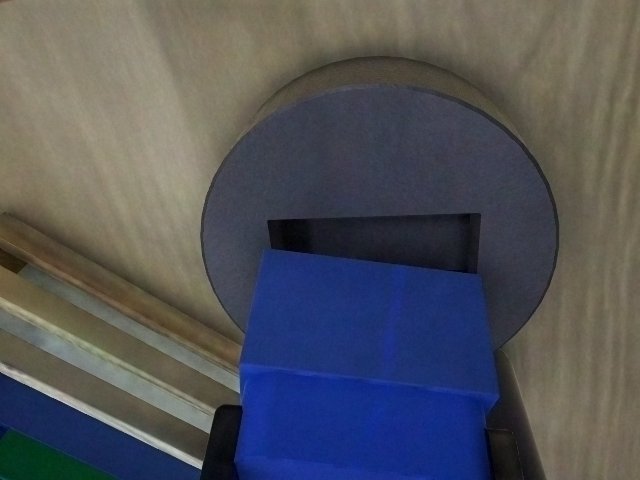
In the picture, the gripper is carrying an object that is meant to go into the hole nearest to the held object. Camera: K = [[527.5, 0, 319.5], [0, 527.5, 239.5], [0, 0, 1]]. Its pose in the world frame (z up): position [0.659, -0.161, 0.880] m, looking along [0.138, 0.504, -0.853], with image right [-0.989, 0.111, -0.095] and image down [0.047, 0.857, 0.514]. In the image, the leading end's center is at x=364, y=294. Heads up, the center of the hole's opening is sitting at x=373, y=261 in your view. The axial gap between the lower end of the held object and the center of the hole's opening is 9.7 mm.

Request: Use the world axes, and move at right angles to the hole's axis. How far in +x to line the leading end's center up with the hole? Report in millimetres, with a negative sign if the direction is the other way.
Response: -3.0
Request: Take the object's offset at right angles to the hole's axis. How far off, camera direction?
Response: 5.8 mm too far from the camera.
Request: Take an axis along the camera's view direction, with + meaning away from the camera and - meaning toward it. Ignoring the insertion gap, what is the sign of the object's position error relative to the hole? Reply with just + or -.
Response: +
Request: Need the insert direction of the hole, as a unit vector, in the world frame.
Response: [0.00, 0.00, -1.00]
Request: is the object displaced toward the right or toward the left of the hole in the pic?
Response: toward the left
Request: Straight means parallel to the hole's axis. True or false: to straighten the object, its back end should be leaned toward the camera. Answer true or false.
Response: true
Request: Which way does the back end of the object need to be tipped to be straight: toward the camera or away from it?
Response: The back end needs to be tipped toward the camera.
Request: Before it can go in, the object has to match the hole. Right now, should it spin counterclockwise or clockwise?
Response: counterclockwise
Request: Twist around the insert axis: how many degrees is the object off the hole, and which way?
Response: 11°, clockwise
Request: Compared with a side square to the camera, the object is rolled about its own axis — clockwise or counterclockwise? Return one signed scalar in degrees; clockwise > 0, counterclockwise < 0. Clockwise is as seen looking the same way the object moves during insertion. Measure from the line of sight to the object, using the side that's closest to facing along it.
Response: 7
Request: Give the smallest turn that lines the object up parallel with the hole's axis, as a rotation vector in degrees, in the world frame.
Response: [15, -1, 0]
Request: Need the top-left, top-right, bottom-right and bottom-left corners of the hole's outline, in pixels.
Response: x=266, y=219, x=481, y=212, x=474, y=301, x=280, y=303
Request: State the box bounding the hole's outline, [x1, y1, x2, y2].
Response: [266, 212, 481, 303]
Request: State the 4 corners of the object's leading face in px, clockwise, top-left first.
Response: x=263, y=247, x=481, y=274, x=452, y=335, x=262, y=311
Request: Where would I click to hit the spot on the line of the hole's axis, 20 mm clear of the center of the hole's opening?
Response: x=372, y=300
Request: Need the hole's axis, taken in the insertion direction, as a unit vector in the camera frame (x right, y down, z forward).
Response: [0.09, -0.51, 0.85]
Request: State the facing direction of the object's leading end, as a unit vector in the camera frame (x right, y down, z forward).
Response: [0.08, -0.71, 0.70]
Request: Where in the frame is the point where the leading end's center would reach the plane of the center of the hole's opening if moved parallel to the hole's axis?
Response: x=365, y=276
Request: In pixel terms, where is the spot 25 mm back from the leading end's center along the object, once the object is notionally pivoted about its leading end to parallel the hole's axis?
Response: x=362, y=351
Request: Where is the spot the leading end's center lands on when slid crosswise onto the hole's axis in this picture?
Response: x=373, y=279
